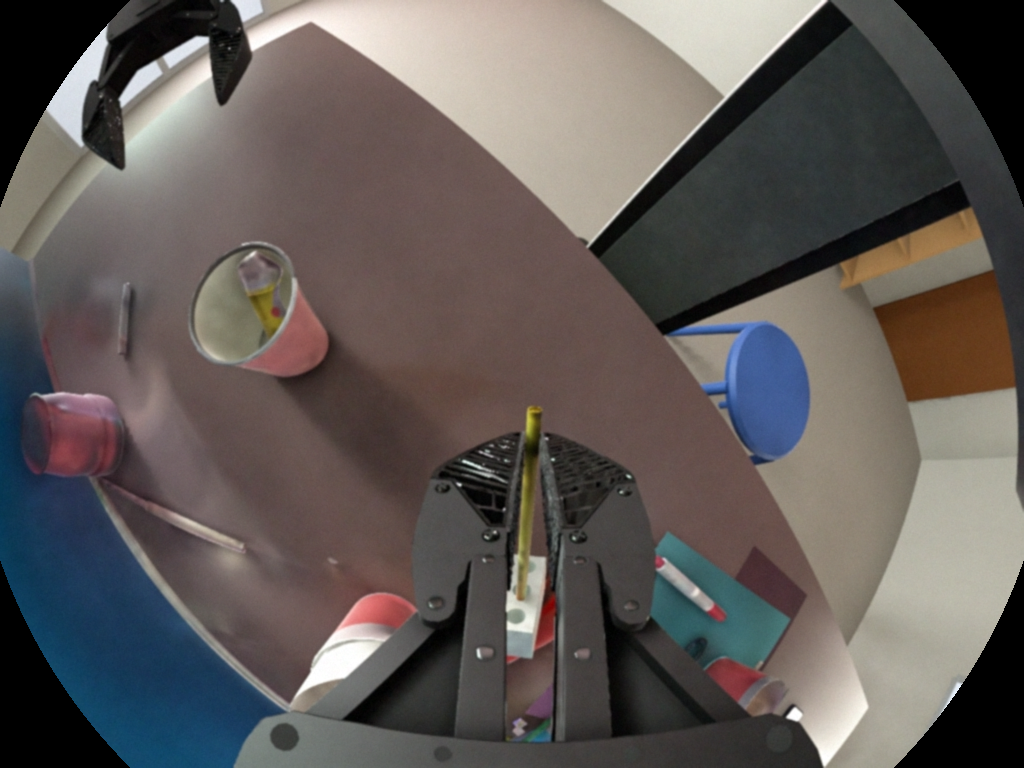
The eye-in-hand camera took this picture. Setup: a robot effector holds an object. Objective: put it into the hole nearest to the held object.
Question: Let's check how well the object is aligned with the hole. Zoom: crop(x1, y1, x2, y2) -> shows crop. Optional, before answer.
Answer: crop(470, 560, 570, 660)
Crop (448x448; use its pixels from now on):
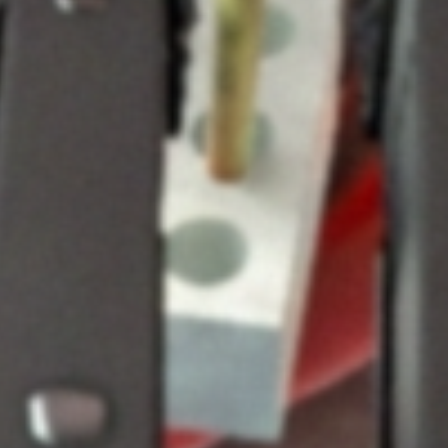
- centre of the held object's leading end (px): [227, 167]
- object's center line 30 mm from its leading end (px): [239, 29]
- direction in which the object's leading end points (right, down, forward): [-0.03, 0.93, 0.37]
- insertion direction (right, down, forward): [0.02, 0.94, 0.34]
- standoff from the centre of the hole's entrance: 1 mm
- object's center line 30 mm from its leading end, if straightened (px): [225, 22]
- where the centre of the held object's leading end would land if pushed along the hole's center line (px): [227, 171]
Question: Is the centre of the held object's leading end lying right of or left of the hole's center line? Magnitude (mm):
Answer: left, 1 mm
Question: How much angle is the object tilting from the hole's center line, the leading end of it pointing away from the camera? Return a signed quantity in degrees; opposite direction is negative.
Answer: +2
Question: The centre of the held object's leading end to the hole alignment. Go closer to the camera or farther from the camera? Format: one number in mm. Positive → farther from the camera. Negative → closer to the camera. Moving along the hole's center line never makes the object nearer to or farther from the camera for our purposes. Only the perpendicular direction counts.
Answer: +7
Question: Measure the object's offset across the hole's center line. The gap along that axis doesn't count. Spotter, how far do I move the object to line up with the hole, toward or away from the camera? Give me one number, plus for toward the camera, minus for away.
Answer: -7 mm
